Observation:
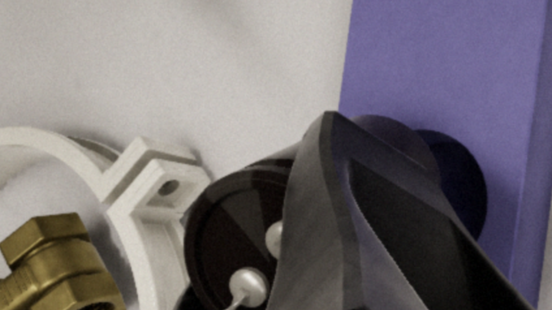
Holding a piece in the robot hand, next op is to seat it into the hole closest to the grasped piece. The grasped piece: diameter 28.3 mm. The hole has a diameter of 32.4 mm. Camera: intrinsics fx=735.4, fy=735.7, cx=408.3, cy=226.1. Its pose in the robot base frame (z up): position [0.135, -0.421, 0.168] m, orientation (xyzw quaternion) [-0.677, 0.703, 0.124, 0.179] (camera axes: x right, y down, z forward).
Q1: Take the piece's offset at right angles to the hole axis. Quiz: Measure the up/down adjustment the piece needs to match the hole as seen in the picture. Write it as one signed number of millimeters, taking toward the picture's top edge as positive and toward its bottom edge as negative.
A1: -2.4 mm
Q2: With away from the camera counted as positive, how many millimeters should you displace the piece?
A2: -5.3 mm
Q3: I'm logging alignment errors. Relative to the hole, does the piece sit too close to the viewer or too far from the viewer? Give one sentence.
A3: It sits too far from the viewer.
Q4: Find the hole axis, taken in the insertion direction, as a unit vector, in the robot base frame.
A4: [0.00, 0.00, -1.00]
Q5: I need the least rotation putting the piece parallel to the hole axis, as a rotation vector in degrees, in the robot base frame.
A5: [-6, 22, 0]
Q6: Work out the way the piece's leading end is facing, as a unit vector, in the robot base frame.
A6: [0.37, 0.10, -0.92]
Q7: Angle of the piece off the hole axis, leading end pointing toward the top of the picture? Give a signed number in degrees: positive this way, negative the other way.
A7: +19
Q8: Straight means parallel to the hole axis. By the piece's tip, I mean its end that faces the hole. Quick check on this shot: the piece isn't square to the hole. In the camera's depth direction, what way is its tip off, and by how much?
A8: Away from the camera, 12°
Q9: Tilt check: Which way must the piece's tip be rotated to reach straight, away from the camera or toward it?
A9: The tip must be rotated 12° toward the camera.
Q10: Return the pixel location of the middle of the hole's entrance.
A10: (416, 203)
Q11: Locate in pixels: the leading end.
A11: (376, 181)
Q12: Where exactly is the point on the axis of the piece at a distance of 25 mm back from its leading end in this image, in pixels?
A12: (329, 217)
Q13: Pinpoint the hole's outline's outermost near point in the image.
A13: (484, 221)
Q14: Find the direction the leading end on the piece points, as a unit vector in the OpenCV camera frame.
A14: [0.29, -0.30, 0.91]
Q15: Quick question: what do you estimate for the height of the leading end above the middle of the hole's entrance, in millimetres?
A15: 10.1 mm
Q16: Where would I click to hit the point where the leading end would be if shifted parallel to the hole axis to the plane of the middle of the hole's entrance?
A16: (397, 187)
